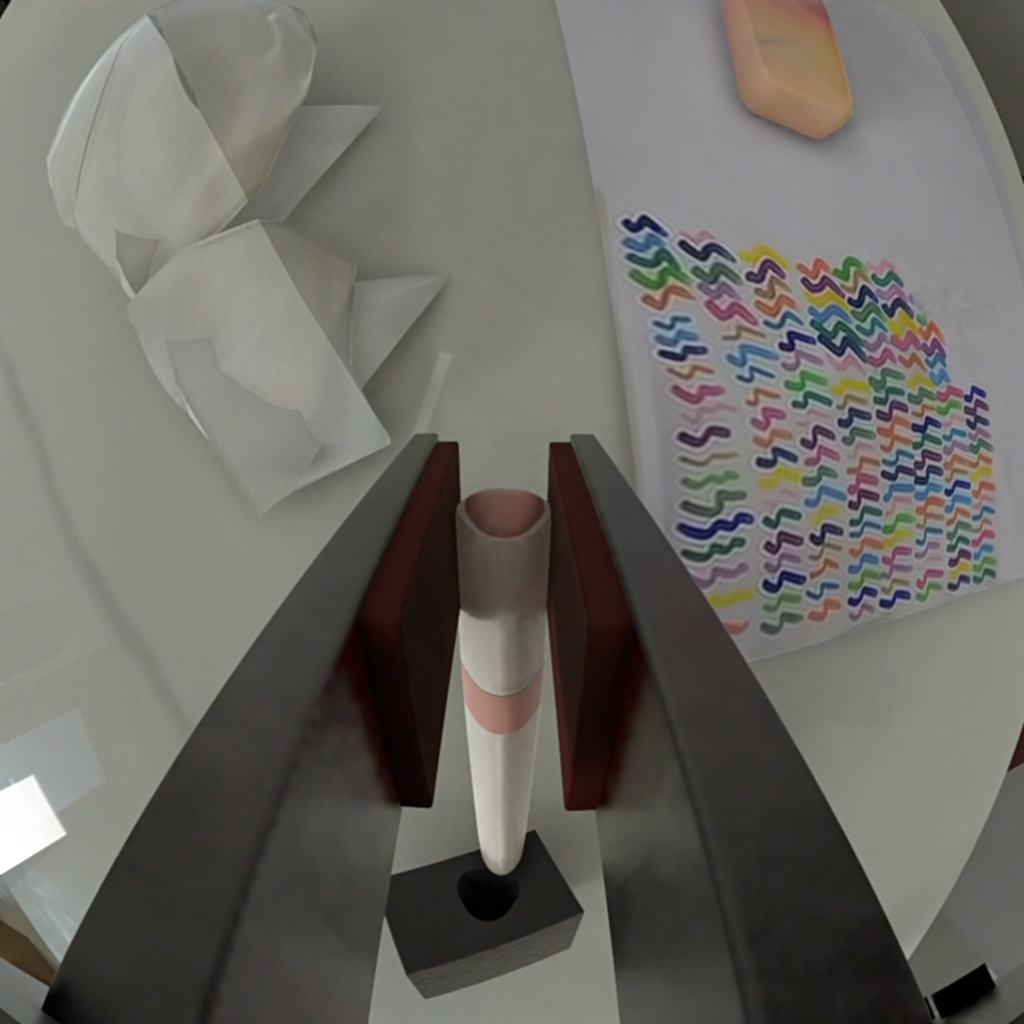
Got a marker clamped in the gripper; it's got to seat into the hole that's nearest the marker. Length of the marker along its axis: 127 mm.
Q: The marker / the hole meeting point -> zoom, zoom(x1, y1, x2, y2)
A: zoom(380, 740, 610, 970)
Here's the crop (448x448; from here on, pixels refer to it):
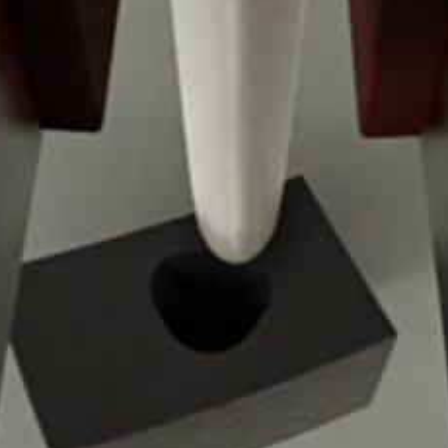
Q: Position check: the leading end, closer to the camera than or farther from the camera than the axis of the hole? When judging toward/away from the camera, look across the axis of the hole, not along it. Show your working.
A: Leading end at [236, 227], hole at [210, 296]
Gap along the axis ≈ 1.2 mm
Pushed straight in, it lands at [237, 230]
Its miss has a component of 65.5 px farther from the camera
Scale that way ≈ 5.43 px/mm
Offset = 65.5 / 5.43 = 12.1 mm
=> farther
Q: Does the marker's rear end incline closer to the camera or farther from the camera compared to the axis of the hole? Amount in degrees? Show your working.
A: If it were straight, the marker would be seen about 26° from end-on
It's seen about 19° from end-on
Its rear end leans 26 - 19 = 7° closer to the camera, so its leading end points farther from the camera
=> closer, 7°
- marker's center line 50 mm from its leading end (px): [237, 93]
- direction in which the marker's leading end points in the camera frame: [-0.02, 0.85, 0.53]
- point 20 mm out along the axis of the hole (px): [207, 246]
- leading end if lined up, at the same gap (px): [210, 294]
